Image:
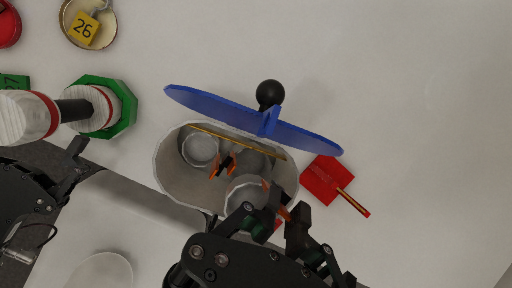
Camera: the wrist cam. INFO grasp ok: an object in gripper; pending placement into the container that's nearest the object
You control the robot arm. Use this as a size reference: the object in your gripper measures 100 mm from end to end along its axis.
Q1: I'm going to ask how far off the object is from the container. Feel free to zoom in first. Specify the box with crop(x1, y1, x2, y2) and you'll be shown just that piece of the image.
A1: crop(130, 68, 350, 288)
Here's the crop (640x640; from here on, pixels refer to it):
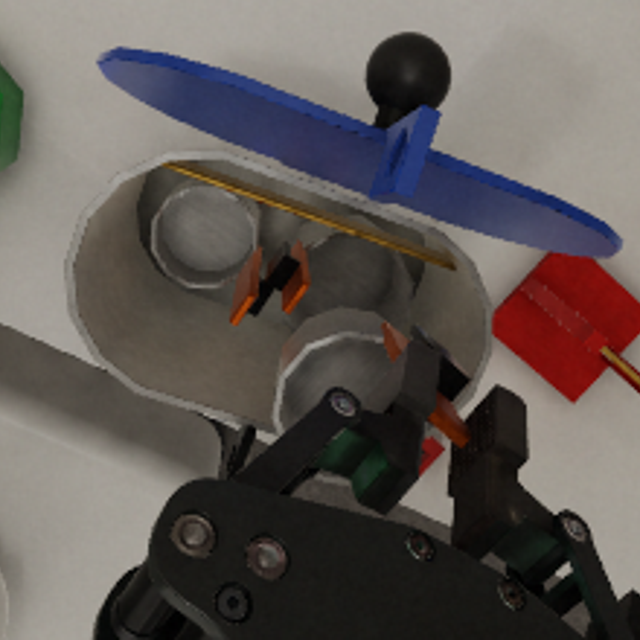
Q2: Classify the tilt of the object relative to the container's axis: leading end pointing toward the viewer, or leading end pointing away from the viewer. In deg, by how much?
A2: Away, 7 deg
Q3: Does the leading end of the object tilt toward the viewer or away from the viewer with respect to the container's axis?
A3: Away
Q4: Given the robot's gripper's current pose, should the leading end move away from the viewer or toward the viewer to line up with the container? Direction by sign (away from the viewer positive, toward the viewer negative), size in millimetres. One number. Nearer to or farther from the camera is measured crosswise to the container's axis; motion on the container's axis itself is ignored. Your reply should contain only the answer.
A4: -2
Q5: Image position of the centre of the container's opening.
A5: (347,297)
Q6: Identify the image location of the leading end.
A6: (345,375)
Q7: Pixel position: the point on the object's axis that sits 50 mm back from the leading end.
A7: (355,426)
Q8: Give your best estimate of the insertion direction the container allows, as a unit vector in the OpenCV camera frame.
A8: [-0.11, -0.20, 0.97]
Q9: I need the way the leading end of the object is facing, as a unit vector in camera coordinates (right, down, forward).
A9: [-0.08, -0.08, 0.99]
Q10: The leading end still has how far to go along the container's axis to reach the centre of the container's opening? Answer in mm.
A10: Can't tell exactly from this far: roughly 71 to 105 mm. A closer look would help.
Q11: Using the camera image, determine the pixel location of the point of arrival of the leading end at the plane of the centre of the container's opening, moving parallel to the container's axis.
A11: (330,306)
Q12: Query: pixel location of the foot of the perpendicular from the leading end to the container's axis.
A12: (367,363)
